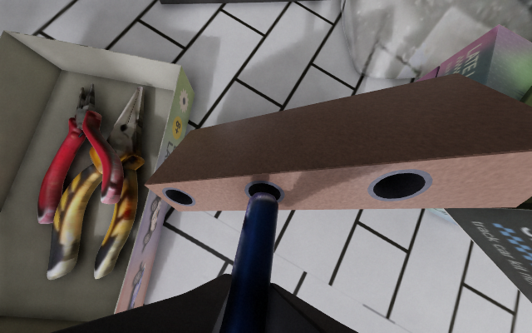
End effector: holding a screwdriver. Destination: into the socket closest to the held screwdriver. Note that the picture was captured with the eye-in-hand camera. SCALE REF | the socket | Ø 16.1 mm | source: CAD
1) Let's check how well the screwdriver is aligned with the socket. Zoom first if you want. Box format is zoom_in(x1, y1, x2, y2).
zoom_in(160, 113, 380, 333)
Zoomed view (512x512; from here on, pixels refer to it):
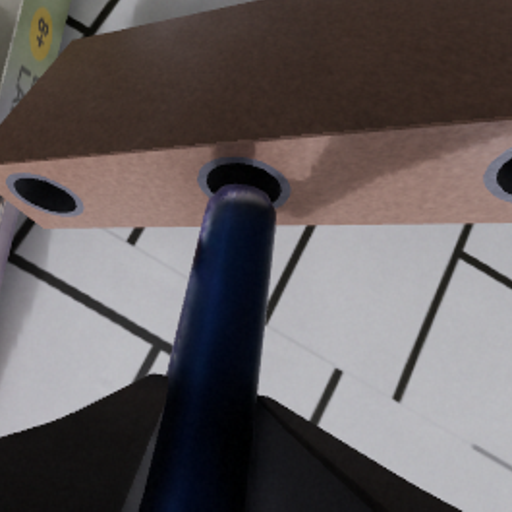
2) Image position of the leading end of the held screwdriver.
(244, 192)
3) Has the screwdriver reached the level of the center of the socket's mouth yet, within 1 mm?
Yes
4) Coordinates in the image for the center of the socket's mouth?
(243, 186)
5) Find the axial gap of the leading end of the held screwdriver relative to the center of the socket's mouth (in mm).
1.0 mm
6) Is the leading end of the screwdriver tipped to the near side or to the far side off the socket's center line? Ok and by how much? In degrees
Near side, 5°
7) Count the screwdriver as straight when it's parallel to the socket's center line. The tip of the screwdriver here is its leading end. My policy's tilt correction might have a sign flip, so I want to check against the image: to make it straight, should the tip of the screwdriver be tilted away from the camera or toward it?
The tip should be tilted away from the camera.
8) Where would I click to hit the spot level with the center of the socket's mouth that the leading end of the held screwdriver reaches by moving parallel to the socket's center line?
(245, 188)
